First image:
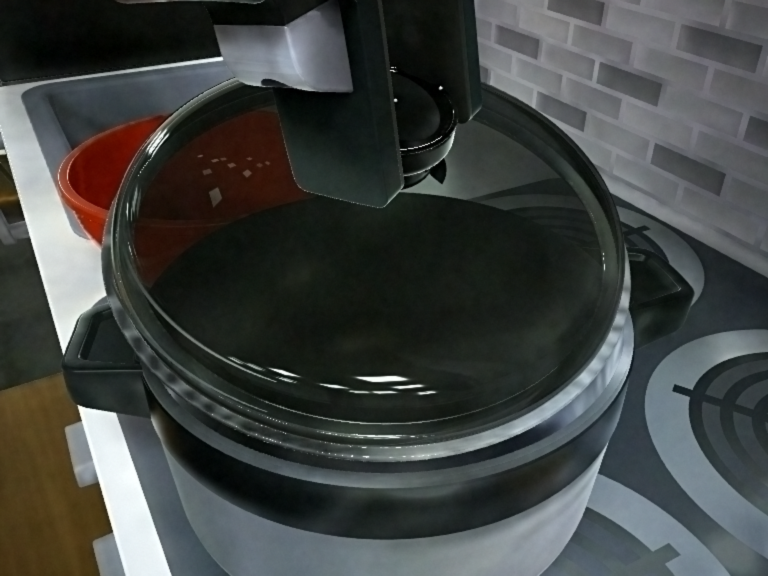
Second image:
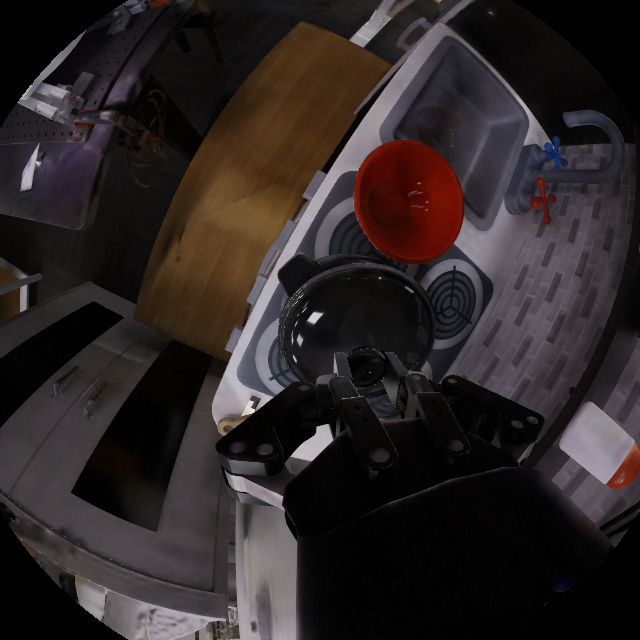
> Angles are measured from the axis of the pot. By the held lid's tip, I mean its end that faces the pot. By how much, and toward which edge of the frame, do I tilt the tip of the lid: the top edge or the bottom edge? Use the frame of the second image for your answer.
12° toward the bottom edge
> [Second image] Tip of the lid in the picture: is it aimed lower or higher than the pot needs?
higher
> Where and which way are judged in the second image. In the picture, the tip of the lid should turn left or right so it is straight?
left
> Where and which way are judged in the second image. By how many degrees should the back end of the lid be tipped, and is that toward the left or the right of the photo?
10°, toward the right.
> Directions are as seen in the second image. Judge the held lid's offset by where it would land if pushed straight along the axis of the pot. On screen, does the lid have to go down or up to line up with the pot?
Down
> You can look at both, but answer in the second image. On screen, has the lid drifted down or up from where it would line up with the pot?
Up
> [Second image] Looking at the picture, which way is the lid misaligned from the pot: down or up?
Up
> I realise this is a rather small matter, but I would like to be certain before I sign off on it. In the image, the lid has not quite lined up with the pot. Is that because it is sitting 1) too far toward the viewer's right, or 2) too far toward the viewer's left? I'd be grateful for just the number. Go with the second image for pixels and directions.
2
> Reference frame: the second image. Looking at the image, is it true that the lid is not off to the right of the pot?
Yes
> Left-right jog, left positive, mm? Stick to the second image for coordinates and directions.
-0.9 mm
